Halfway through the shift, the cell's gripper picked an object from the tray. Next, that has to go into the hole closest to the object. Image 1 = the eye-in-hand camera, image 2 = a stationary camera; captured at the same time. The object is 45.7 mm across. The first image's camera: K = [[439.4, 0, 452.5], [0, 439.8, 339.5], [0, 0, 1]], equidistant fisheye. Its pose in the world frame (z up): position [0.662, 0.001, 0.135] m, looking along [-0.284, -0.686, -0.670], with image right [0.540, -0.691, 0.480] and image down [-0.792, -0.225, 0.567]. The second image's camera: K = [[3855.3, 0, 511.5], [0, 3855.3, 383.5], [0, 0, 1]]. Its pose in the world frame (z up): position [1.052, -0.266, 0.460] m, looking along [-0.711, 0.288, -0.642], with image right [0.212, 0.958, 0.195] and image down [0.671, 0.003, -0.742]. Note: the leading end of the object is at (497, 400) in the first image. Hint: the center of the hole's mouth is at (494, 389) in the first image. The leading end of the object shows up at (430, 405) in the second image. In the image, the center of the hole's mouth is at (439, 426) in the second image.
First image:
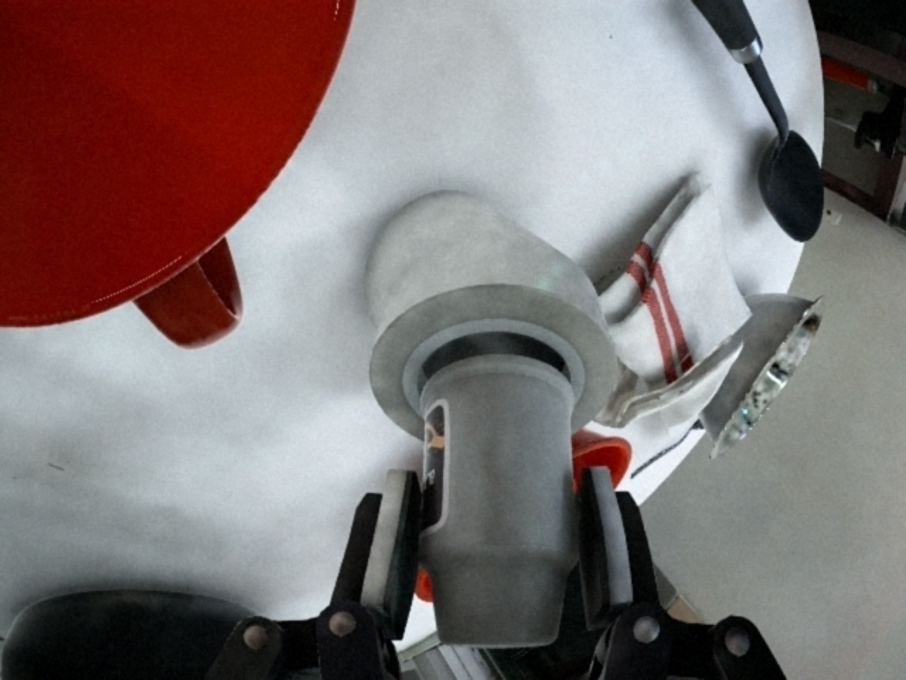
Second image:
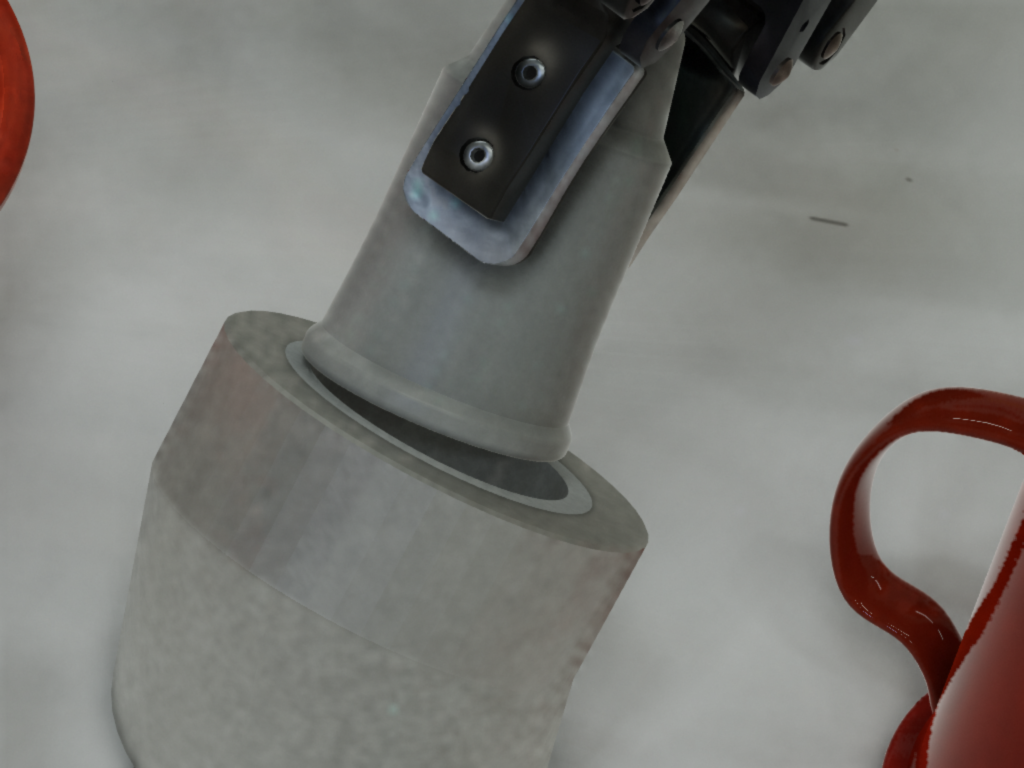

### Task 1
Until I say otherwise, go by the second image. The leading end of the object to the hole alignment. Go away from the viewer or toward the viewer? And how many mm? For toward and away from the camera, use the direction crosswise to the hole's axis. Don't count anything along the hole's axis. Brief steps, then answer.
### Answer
The second image: leading end at (430, 405), hole at (439, 426)
The first image: leading end at (497, 400), hole at (494, 389)
Let g be the gap along the axis, d the offset away from the second image's camera, and s the offset to the right in the second image
s ≈ -2.7 mm
In the second image it looks 2.2 mm out along the axis: 0.98 g + 0.21 d = 2.2
In the first image it looks 0.8 mm across the axis (right is positive): -0.94 d - 0.33 s = 0.8
Solving: g = 2.2 mm, d = 0.1 mm
=> 0.1 mm toward
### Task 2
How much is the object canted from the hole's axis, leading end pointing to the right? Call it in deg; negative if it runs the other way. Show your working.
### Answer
Leading end at (430, 405)
20 mm back along its center line: (480, 290)
If it were straight, that would be at (489, 295)
The difference has a component of 10.3 px to the left
At about 6.36 px/mm, that's 10.3 / 6.36 = 1.6 mm
Its rear end leans asin(1.6 / 20) = 5° that way, so its leading end points to the right
=> 5
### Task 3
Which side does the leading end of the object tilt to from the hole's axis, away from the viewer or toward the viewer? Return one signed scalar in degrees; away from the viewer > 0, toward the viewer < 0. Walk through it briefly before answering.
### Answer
Leading end at (430, 405)
20 mm back along its center line: (480, 290)
If it were straight, that would be at (489, 295)
The difference has a component of 0.7 px away from the viewer
At about 1.12 px/mm, that's 0.7 / 1.12 = 0.6 mm
Its rear end leans asin(0.6 / 20) = 2° that way, so its leading end points toward the viewer
=> -2
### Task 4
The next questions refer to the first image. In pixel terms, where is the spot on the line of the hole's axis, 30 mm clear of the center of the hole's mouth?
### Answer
(496, 475)
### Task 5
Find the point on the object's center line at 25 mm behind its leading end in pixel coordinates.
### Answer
(499, 475)
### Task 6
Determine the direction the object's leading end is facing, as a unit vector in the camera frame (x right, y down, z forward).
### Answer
[0.04, -0.73, 0.68]
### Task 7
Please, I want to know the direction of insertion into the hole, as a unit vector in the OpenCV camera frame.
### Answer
[0.04, -0.67, 0.74]
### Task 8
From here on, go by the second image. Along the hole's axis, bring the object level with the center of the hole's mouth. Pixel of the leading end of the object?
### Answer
(424, 417)
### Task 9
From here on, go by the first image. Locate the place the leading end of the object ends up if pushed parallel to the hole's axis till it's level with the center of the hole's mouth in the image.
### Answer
(497, 394)
